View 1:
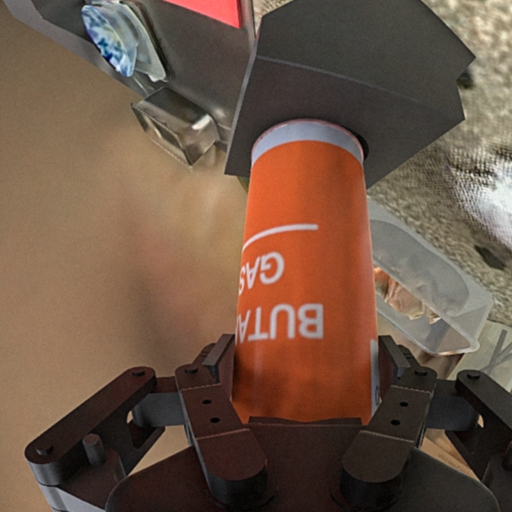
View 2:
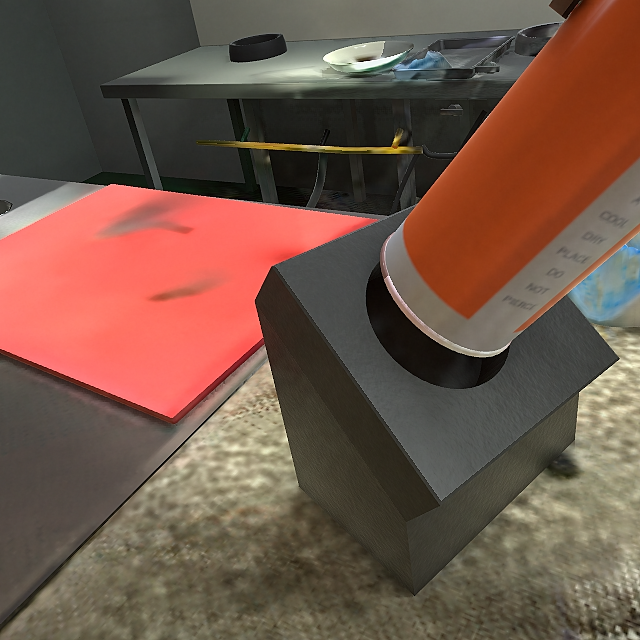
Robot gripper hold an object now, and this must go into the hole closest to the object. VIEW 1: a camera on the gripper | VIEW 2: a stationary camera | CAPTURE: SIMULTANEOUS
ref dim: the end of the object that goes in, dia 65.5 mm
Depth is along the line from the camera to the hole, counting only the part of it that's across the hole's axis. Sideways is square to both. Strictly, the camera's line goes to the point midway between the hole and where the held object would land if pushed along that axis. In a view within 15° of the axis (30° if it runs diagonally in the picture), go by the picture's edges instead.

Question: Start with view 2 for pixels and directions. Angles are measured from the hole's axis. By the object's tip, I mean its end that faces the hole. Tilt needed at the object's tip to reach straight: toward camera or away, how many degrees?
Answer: Away, 13.7°

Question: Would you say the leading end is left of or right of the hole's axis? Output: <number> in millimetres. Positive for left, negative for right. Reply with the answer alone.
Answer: 4.5

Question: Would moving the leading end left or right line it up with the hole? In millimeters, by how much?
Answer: 4.5 mm right

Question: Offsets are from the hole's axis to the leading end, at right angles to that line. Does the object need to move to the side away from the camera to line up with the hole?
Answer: No

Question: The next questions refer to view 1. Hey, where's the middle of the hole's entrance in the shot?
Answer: (314, 151)

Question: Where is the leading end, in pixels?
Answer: (307, 158)

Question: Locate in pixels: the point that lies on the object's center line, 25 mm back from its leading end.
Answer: (307, 192)

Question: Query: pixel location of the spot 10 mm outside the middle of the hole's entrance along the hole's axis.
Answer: (313, 166)

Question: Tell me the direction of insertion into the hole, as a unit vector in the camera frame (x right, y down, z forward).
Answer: [0.04, -0.98, 0.18]

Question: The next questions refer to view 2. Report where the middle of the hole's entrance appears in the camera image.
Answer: (440, 314)

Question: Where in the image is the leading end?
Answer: (446, 291)

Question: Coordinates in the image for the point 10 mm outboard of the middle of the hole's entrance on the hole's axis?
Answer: (452, 302)

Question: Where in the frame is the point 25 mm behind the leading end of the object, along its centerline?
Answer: (485, 251)

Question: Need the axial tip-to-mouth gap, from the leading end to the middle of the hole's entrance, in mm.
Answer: 7.6

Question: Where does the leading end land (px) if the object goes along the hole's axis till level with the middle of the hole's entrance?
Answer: (437, 300)

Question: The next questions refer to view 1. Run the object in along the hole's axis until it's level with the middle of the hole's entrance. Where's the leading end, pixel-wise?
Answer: (307, 147)

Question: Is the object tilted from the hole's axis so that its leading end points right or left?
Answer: Left

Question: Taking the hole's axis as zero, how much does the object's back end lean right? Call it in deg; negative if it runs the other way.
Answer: 1.5
